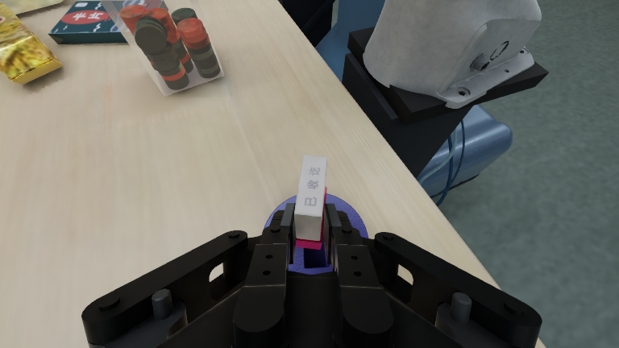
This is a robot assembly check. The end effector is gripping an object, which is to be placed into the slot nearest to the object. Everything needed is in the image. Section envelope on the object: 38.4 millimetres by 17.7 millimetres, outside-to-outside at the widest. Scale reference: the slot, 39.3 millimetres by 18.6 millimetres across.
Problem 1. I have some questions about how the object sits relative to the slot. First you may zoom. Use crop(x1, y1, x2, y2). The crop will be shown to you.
crop(260, 150, 400, 290)
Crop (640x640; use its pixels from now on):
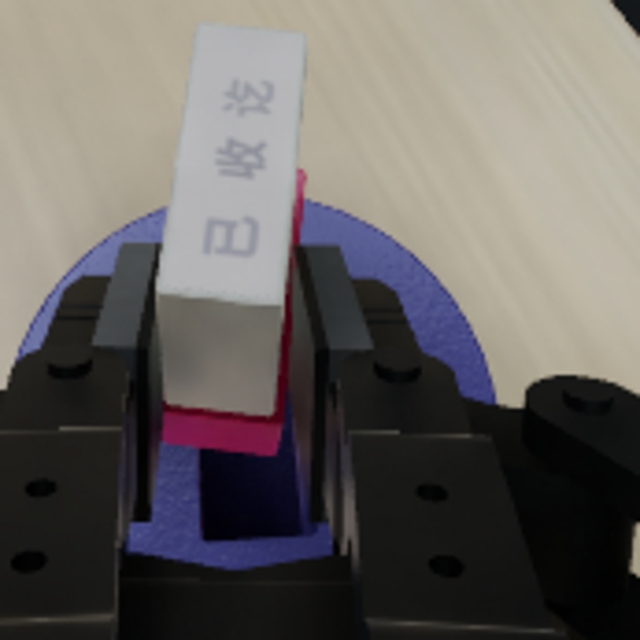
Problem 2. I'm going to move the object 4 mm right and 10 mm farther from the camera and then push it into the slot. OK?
No. That move goes the wrong way. Tilt the object's upper end 2° farther from the camera, pivoting on its lower end. Turn it 10° counterclockwise, as seen from its upper end. Move the object 4 mm right and 10 mm closer to the camera. Then guide it straight in.
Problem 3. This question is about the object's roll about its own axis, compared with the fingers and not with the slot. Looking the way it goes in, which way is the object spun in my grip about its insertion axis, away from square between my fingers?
Clockwise
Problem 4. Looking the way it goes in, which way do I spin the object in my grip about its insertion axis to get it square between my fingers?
Counterclockwise
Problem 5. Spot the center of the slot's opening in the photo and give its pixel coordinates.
[251, 414]
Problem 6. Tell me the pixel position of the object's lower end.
[232, 328]
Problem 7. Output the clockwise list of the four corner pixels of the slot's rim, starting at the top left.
[190, 306], [296, 300], [318, 535], [200, 542]
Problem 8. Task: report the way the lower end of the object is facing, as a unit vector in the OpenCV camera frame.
[0.00, 0.47, 0.89]
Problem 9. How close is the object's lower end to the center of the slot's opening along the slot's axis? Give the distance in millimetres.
Hard to tell from nearly end-on: about 3 to 23 mm. A side view would settle it.
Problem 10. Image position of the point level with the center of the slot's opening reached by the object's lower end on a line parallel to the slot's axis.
[232, 356]
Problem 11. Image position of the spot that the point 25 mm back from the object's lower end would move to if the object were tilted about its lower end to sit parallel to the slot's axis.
[232, 270]
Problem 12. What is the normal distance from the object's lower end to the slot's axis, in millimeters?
11
